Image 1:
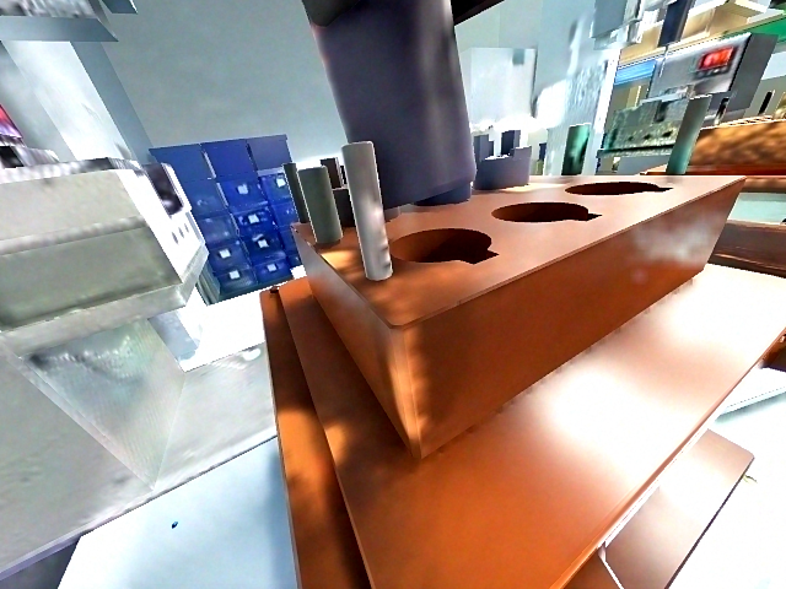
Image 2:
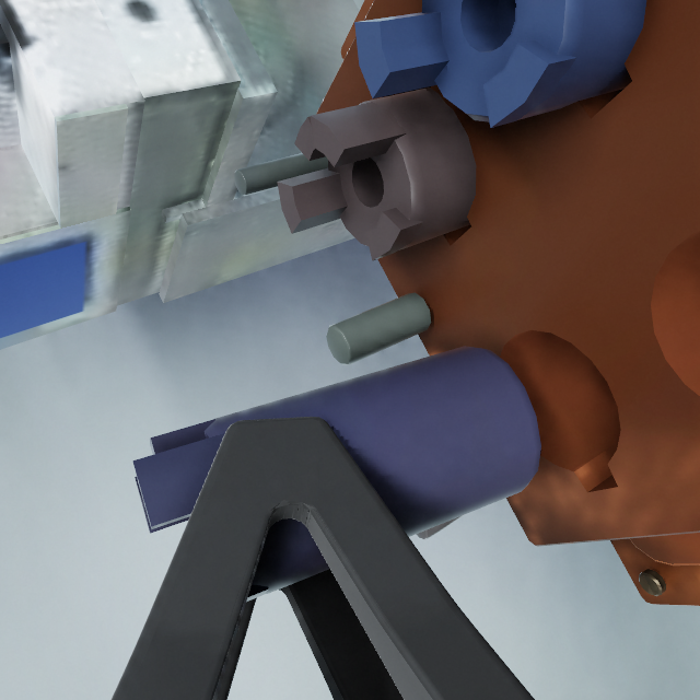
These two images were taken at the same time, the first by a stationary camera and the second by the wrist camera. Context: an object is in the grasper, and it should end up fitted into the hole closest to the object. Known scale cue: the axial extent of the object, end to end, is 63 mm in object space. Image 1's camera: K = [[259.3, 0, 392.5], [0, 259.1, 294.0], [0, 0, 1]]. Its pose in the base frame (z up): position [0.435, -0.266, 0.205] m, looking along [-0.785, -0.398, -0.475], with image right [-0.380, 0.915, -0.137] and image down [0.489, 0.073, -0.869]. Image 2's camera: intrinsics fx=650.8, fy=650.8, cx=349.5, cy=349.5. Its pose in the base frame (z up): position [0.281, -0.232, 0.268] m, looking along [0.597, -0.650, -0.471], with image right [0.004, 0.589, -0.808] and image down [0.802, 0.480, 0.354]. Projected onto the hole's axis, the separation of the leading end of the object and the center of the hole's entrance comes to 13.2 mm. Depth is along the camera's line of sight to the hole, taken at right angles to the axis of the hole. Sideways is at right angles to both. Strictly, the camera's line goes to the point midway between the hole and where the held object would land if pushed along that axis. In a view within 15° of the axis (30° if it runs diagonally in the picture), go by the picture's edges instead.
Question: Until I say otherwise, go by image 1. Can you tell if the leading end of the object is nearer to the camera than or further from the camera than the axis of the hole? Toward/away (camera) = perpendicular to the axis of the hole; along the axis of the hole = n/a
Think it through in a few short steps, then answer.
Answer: Image 1: leading end at (421, 195), hole at (442, 244)
Image 2: leading end at (490, 417), hole at (558, 411)
Let g be the gap along the axis, d the offset away from image 1's camera, and s the offset to the right in image 1
s ≈ -4.8 mm
In image 1 it looks 13.5 mm out along the axis: 0.95 g + 0.32 d + 0.01 s = 13.5
In image 2 it looks -5.4 mm across the axis (down is positive): -0.74 d + 0.68 s = -5.4
Solving: g = 13.3 mm, d = 2.9 mm
Answer: Further

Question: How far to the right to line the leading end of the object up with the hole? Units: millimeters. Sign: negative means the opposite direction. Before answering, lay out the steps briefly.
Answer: Leading end at (421, 195), hole at (442, 244)
Gap along the axis ≈ 13.2 mm
Pushed straight in, it lands at (425, 242)
Its miss has a component of 16.8 px to the left
Scale that way ≈ 3.52 px/mm
Offset = 16.8 / 3.52 = 4.8 mm
Answer: 4.8

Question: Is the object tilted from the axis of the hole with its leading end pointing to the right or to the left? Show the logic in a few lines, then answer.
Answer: Leading end at (421, 195)
30 mm back along its center line: (389, 59)
If it were straight, that would be at (410, 48)
The difference has a component of 22.6 px to the left
At about 4.58 px/mm, that's 22.6 / 4.58 = 4.9 mm
Its rear end leans asin(4.9 / 30) = 9° that way, so its leading end points to the right
Answer: Right

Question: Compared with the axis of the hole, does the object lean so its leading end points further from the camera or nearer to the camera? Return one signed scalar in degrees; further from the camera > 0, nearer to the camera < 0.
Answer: -4
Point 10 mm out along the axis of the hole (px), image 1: (440, 207)
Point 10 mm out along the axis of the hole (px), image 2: (523, 433)
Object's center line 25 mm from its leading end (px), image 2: (371, 458)
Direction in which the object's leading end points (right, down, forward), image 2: [0.90, -0.25, 0.36]
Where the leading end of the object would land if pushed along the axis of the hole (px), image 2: (538, 390)
